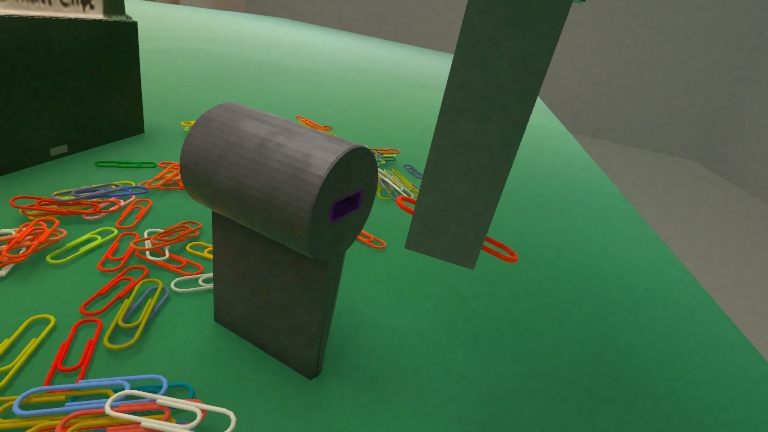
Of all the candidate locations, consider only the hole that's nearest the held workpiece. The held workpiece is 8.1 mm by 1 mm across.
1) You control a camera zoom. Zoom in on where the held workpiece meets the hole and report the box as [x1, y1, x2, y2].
[200, 20, 490, 310]
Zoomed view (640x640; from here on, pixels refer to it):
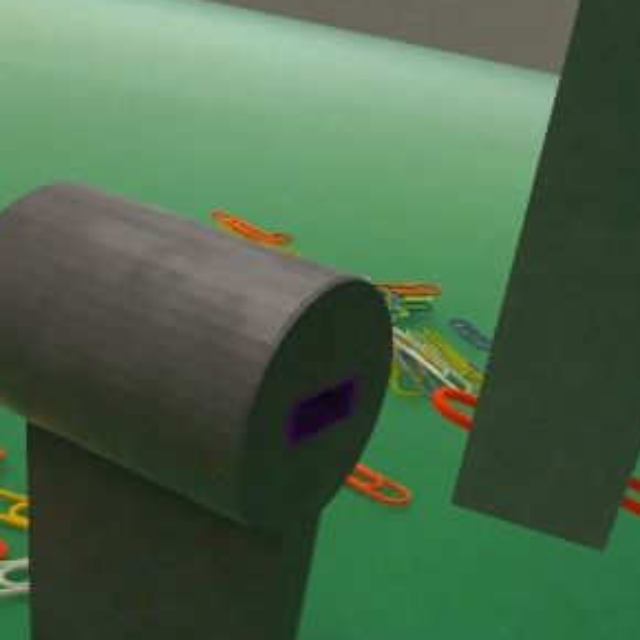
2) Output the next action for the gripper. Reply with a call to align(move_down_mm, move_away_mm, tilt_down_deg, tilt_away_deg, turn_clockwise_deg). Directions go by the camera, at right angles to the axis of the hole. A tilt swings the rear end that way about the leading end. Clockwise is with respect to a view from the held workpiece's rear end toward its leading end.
align(5.5, 7.6, -5, -18, -6)
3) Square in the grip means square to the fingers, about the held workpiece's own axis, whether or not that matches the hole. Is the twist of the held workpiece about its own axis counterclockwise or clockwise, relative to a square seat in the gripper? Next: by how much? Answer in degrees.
clockwise, 7°
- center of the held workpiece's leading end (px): [431, 393]
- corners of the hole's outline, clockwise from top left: [296, 404], [355, 378], [348, 413], [291, 442]
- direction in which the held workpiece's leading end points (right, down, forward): [-0.89, -0.44, 0.06]
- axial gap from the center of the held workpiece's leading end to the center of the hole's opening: 13.6 mm
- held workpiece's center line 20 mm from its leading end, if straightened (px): [635, 470]
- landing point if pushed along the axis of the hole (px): [311, 347]
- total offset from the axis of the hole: 9.3 mm
